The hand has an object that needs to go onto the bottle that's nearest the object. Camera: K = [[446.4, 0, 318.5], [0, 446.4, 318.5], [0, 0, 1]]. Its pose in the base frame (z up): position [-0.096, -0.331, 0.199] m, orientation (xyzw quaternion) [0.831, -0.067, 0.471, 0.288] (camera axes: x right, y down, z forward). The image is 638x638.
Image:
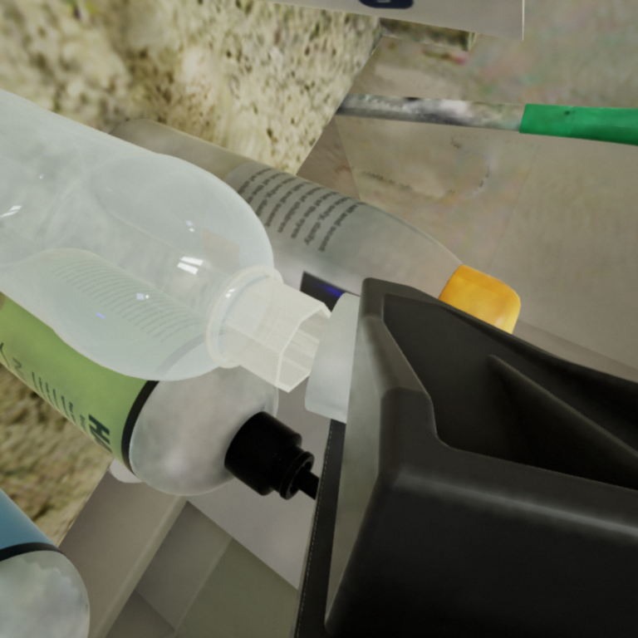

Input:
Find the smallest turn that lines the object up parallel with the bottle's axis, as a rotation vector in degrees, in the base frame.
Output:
[0, -15, 0]
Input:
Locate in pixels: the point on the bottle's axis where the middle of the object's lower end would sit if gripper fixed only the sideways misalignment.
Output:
[320, 356]
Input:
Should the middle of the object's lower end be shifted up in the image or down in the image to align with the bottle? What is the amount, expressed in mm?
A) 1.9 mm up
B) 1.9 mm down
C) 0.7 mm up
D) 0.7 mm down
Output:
B
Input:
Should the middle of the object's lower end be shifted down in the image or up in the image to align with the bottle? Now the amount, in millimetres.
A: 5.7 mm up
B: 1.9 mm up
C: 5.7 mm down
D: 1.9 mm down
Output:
D
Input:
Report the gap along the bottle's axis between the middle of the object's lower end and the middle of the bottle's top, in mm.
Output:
4.3 mm
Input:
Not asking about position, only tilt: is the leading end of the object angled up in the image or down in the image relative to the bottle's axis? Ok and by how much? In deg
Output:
Down, 9°
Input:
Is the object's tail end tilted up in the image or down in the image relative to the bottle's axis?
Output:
Up
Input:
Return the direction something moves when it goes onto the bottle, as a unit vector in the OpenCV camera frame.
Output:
[-0.82, -0.41, 0.39]
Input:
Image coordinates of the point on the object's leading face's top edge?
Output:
[346, 293]
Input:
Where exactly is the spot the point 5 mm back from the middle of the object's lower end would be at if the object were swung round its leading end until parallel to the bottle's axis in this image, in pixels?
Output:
[344, 360]
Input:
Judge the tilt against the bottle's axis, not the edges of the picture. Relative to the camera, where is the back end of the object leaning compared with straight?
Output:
Away from the camera
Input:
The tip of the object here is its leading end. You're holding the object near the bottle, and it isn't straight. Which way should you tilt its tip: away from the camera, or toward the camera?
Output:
away
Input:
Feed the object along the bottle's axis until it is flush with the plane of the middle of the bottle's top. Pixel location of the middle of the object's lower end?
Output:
[312, 342]
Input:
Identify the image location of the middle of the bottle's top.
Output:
[305, 348]
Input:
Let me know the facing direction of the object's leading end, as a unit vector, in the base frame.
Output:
[-0.26, 0.00, -0.97]
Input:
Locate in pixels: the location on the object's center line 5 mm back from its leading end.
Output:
[347, 357]
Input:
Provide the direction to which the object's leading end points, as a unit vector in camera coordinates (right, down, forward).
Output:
[-0.93, -0.30, 0.19]
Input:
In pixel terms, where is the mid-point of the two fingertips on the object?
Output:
[375, 335]
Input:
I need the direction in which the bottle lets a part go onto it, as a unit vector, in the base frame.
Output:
[0.00, 0.00, -1.00]
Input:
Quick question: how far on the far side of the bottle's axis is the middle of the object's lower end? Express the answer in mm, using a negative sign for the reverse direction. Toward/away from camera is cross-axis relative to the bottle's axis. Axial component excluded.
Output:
1.9
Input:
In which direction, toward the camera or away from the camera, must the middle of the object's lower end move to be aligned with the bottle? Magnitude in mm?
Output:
Toward, 1.9 mm
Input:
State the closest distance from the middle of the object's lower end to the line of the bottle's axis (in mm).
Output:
2.7 mm
